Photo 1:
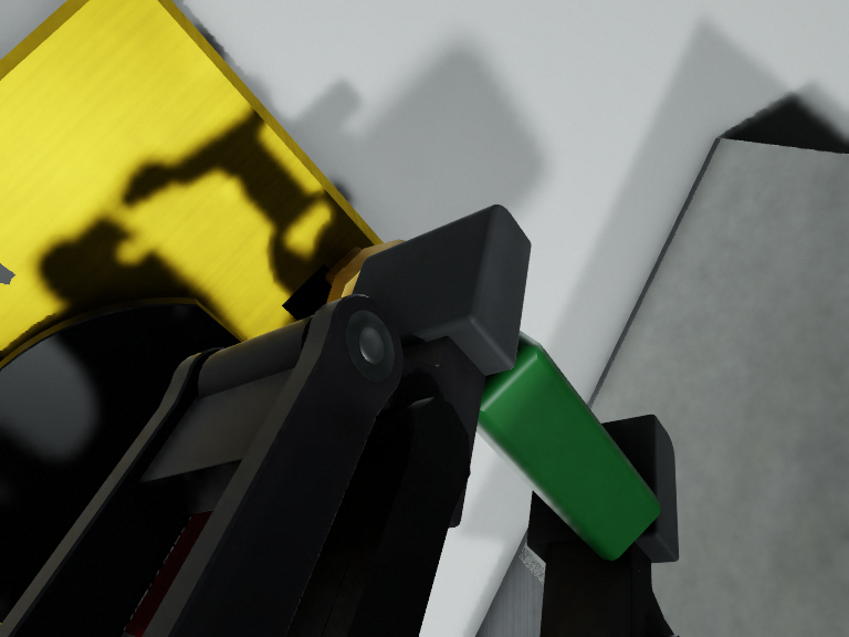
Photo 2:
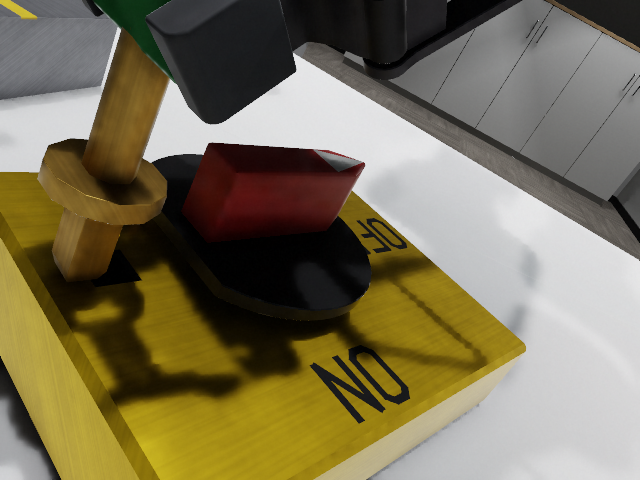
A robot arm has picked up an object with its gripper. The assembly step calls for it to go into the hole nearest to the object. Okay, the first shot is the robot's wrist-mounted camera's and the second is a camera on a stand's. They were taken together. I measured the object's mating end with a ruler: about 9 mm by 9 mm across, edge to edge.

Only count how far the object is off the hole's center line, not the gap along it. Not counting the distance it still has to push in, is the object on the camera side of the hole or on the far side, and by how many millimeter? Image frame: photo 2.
On the camera side, 5.5 mm.
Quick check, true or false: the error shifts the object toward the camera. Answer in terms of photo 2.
True
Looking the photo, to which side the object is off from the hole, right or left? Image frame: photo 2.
Left
